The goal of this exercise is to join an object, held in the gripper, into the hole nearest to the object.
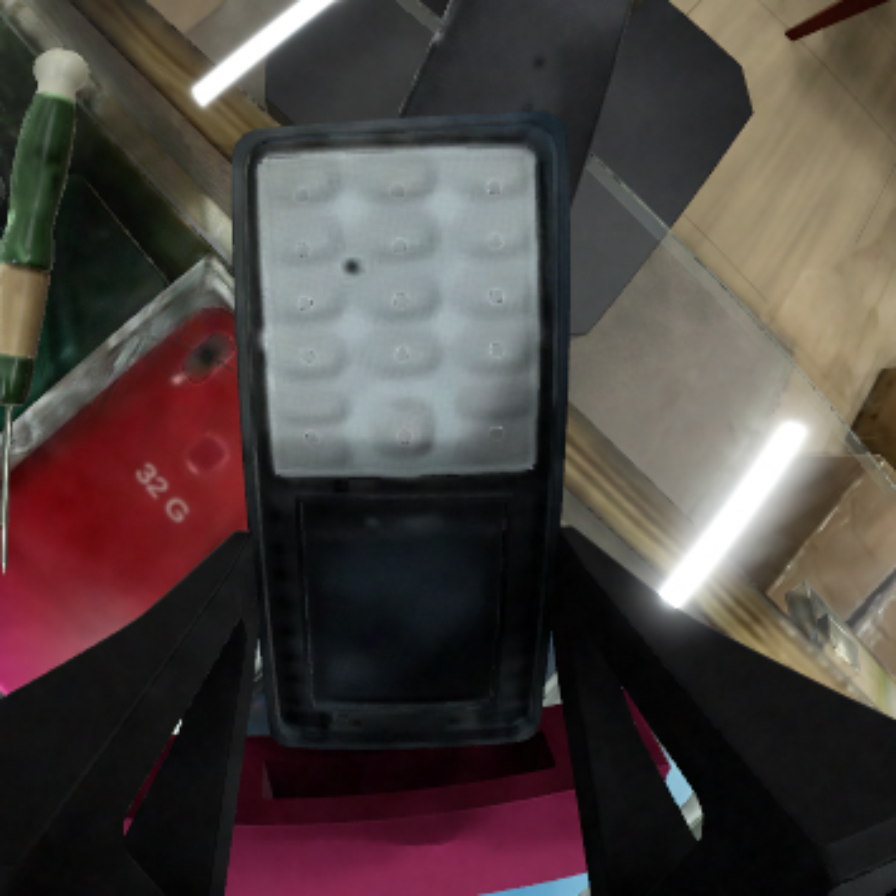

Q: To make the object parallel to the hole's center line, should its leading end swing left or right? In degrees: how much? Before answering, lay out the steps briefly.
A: Leading end at (403, 741)
50 mm back along its center line: (401, 520)
If it were straight, that would be at (395, 535)
The difference has a component of 6.2 px right
At about 6.39 px/mm, that's 6.2 / 6.39 = 1.0 mm
Its tail end leans asin(1.0 / 50) = 1° that way, so its leading end points left
Answer: Right, 1°
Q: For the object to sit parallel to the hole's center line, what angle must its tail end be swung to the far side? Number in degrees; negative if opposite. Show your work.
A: If it were straight, the object would be seen about 40° from end-on
It's seen about 45° from end-on
Its tail end leans 45 - 40 = 5° to the far side, so its leading end points to the near side
Answer: -5
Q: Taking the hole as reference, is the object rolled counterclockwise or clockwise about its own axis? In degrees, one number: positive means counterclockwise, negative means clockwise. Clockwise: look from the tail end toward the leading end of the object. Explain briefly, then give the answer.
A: Across its leading end, its midline runs from (278, 739) to (528, 734)
Matched to the hole, that would run from (277, 747) to (526, 726)
So it's rolled about 6° clockwise
Answer: -6
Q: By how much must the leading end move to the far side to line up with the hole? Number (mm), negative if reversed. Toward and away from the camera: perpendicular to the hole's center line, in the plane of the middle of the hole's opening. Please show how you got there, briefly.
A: Leading end at (403, 741), hole at (408, 770)
Gap along the axis ≈ 5.0 mm
Pushed straight in, it lands at (404, 756)
Its miss has a component of 13.5 px to the far side
Scale that way ≈ 3.73 px/mm
Offset = 13.5 / 3.73 = 3.6 mm
Answer: -3.6
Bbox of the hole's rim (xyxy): [261, 730, 557, 799]
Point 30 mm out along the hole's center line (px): (405, 666)
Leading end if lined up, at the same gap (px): (408, 755)
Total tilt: 6°
